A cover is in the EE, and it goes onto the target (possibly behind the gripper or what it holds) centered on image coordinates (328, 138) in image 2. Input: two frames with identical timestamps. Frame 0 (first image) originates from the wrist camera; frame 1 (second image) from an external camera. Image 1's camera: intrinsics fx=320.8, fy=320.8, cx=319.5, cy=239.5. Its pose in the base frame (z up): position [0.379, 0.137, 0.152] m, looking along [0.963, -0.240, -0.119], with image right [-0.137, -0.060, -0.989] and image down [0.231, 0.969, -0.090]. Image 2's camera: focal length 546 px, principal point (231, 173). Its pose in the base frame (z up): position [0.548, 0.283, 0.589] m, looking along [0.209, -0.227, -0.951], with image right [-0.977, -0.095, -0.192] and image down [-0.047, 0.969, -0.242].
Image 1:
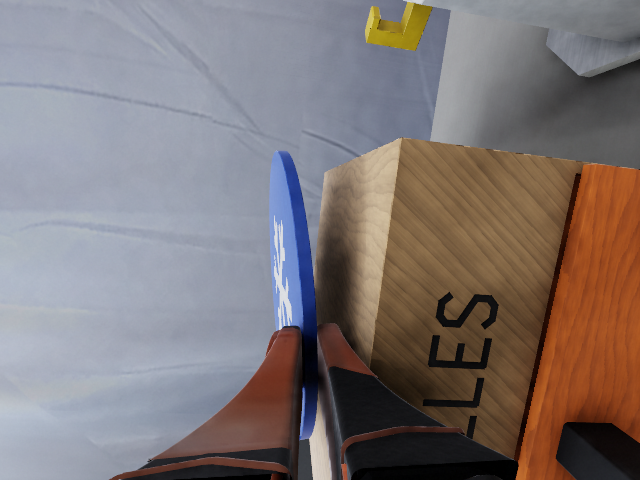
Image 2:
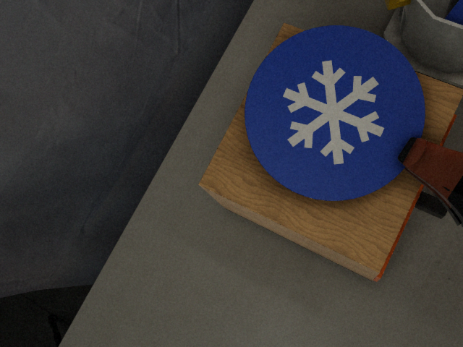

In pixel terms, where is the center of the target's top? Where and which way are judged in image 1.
(326, 317)
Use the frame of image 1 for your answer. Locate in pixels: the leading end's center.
(289, 286)
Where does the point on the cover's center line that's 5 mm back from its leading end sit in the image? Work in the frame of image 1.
(280, 287)
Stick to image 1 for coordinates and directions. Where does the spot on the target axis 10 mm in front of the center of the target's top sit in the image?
(308, 316)
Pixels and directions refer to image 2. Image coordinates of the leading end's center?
(332, 113)
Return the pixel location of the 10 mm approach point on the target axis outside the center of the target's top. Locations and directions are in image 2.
(327, 134)
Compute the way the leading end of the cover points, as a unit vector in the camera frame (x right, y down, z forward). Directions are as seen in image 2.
[0.14, 0.07, 0.99]
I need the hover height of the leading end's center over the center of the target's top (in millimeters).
22.4
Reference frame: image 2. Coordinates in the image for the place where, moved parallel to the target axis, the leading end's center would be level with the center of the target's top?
(332, 121)
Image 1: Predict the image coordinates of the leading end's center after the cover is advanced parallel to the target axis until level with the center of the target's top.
(328, 289)
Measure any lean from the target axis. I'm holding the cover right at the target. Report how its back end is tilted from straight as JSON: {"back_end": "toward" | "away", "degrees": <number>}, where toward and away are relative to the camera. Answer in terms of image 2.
{"back_end": "toward", "degrees": 10.0}
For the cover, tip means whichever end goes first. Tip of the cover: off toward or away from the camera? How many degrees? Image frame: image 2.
Away, 10.0°
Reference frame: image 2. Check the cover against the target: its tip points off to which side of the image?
Left
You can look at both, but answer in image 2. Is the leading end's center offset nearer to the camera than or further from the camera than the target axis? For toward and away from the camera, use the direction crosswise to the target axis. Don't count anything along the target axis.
further
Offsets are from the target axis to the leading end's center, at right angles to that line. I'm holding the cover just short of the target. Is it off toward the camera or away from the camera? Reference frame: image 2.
It's off away from the camera.
